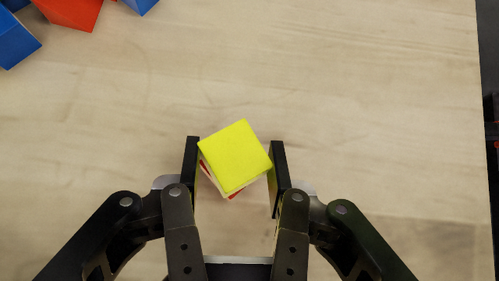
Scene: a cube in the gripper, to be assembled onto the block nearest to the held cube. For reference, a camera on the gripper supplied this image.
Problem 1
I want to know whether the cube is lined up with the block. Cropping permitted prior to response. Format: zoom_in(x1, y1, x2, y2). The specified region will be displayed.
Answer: zoom_in(170, 110, 300, 240)
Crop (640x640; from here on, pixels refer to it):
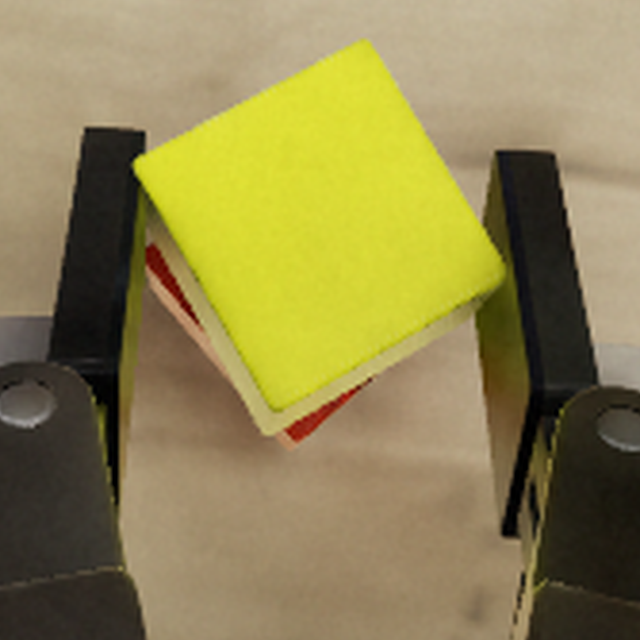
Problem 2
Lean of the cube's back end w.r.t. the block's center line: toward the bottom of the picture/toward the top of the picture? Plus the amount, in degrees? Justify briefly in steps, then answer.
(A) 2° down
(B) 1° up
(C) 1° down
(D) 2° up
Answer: Bottom at (307, 270)
20 mm back along its center line: (317, 236)
If it were straight, that would be at (315, 243)
The difference has a component of 7.6 px toward the top of the picture
At about 9.13 px/mm, that's 7.6 / 9.13 = 0.8 mm
Its back end leans asin(0.8 / 20) = 2° that way, so its bottom points toward the bottom of the picture
Answer: D
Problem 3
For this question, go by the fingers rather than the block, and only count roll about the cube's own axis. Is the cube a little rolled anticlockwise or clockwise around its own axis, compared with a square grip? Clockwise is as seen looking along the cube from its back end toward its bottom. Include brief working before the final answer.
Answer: Across its bottom, its midline runs from (246, 164) to (369, 378)
Square in the fingers, that would run from (312, 149) to (302, 395)
So it's rolled about 32° anticlockwise
Answer: Anticlockwise
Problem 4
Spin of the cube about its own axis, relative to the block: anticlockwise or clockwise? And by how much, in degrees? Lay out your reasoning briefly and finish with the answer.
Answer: Across its bottom, its midline runs from (246, 164) to (369, 378)
Matched to the block, that would run from (227, 176) to (388, 365)
So it's rolled about 10° clockwise
Answer: 10° clockwise
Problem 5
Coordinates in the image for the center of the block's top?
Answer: (309, 269)
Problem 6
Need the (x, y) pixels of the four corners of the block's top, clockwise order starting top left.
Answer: (136, 252), (321, 101), (480, 286), (297, 446)
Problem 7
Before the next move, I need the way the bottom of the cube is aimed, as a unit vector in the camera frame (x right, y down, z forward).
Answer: [-0.10, 0.26, 0.96]
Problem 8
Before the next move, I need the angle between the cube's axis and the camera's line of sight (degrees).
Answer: 11
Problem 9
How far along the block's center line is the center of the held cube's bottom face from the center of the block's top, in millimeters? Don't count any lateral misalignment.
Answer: Hard to tell from nearly end-on: roughly 0 to 16 mm. A look from the side would help.
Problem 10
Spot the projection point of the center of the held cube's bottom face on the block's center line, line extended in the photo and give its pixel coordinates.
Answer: (310, 268)
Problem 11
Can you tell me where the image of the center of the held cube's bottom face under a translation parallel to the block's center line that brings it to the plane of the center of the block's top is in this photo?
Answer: (306, 271)
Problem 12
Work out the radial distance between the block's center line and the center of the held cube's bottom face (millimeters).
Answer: 0.4
